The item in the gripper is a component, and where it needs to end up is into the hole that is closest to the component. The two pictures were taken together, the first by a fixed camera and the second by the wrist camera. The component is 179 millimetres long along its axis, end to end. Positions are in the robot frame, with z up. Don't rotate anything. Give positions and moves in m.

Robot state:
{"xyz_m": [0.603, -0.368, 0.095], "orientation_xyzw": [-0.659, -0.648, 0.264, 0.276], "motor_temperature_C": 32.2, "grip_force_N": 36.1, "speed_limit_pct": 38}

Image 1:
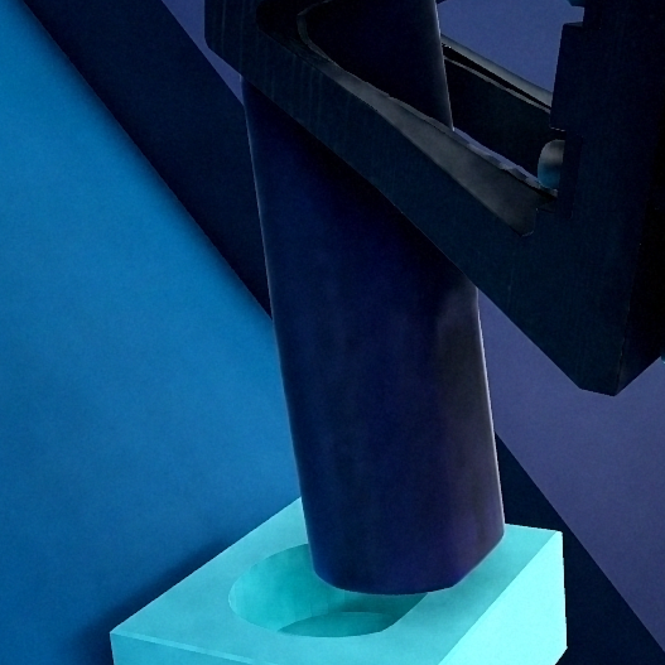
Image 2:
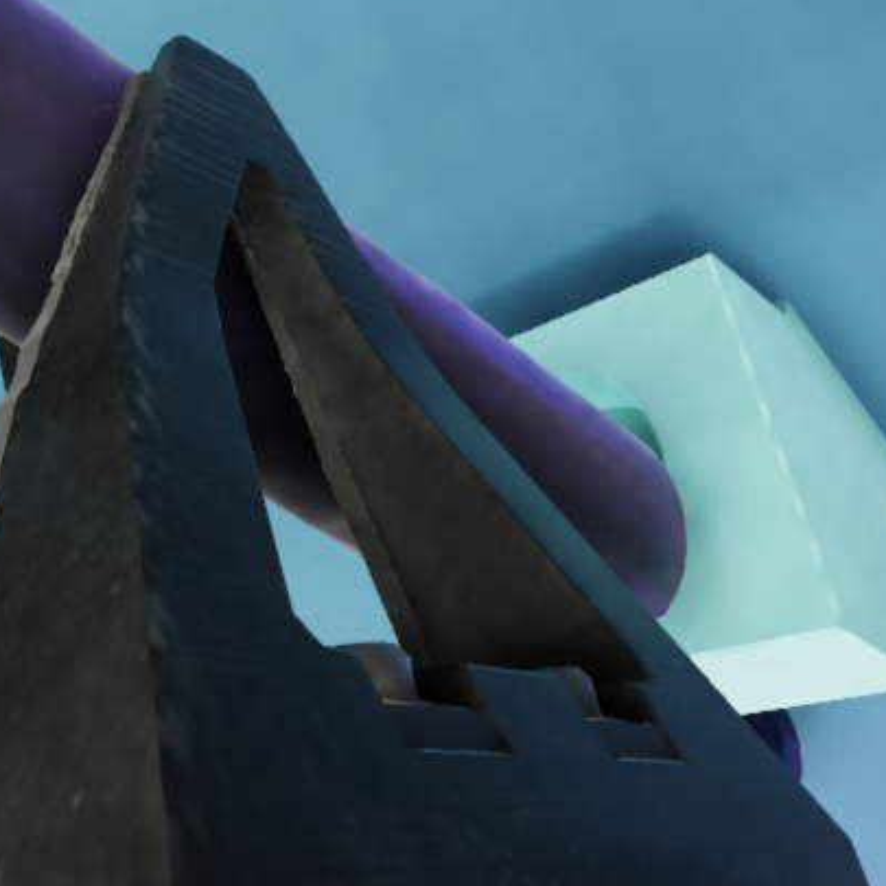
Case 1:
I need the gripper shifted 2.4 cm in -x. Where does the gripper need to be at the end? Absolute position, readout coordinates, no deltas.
[0.579, -0.368, 0.095]
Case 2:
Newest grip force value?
36.1 N
